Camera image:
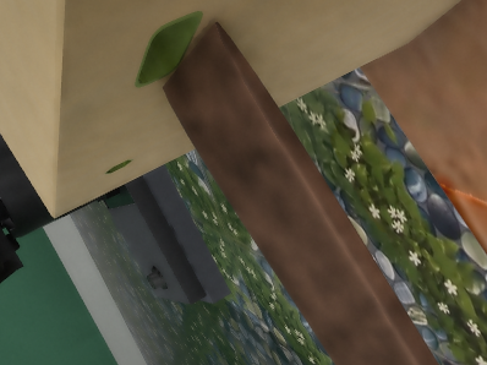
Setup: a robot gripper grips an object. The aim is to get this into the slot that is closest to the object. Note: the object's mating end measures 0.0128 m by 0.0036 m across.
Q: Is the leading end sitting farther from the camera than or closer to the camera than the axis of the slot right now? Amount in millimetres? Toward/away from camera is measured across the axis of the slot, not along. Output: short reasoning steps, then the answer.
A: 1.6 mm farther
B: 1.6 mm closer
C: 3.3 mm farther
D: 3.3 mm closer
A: Leading end at (187, 56), slot at (166, 53)
Gap along the axis ≈ 0.8 mm
Pushed straight in, it lands at (183, 48)
Its miss has a component of 4.5 px farther from the camera
Scale that way ≈ 2.83 px/mm
Offset = 4.5 / 2.83 = 1.6 mm
So: A
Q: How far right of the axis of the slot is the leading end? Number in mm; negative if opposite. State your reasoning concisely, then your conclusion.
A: Leading end at (187, 56), slot at (166, 53)
Gap along the axis ≈ 0.8 mm
Pushed straight in, it lands at (183, 48)
Its miss has a component of 17.1 px right
Scale that way ≈ 10.5 px/mm
Offset = 17.1 / 10.5 = 1.6 mm
So: 1.6
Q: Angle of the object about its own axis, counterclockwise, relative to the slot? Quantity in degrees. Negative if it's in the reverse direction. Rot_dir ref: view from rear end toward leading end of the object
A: -16
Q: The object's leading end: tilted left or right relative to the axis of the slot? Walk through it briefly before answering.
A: Leading end at (187, 56)
30 mm back along its center line: (351, 314)
If it were straight, that would be at (337, 322)
The difference has a component of 16.1 px right
At about 9.65 px/mm, that's 16.1 / 9.65 = 1.7 mm
Its rear end leans asin(1.7 / 30) = 3° that way, so its leading end points left
So: left
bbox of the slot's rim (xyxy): [138, 16, 197, 83]
